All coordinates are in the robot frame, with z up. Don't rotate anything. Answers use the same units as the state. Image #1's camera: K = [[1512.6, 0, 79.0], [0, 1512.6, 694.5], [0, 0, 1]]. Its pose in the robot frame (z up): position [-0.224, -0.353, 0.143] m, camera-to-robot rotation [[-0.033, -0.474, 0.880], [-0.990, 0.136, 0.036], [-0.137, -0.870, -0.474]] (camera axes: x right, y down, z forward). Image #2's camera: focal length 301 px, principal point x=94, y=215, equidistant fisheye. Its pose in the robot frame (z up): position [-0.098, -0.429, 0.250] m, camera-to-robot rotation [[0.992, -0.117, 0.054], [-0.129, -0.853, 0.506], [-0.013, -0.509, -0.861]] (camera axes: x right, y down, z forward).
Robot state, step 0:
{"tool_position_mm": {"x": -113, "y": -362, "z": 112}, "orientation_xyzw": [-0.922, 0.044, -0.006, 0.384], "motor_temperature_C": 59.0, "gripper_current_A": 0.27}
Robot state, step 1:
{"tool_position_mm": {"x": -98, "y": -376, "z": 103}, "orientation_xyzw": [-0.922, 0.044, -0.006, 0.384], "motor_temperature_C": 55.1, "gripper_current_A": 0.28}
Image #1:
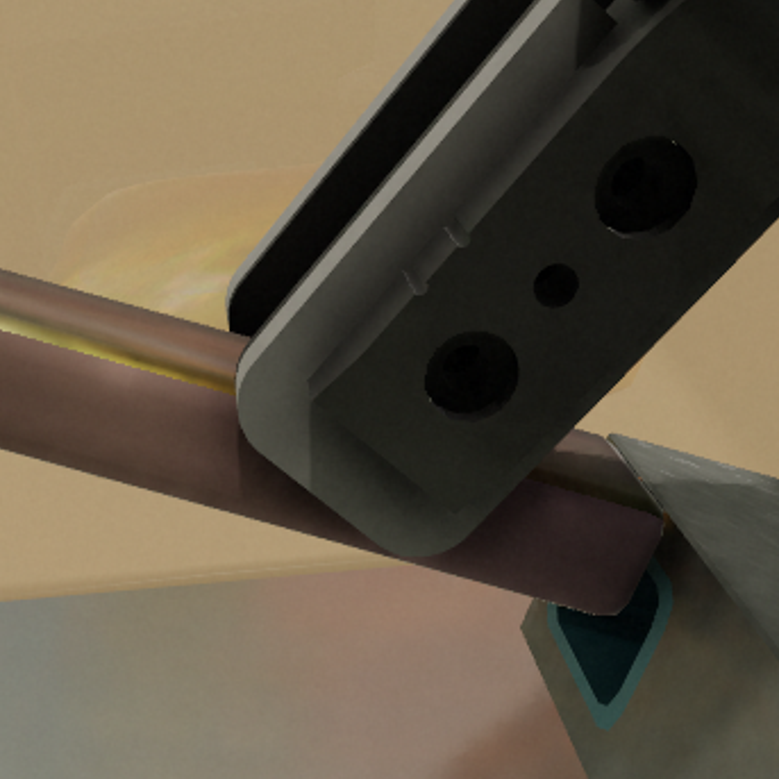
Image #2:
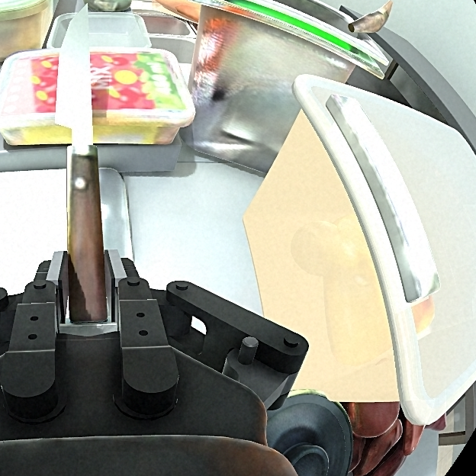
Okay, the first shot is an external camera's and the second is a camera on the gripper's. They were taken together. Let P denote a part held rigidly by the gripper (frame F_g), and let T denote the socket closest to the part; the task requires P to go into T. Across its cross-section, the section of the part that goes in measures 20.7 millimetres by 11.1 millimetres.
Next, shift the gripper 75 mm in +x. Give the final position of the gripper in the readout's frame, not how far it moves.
{"x": -23, "y": -376, "z": 103}
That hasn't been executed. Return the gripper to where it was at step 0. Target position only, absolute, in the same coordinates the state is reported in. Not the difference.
{"x": -113, "y": -362, "z": 112}
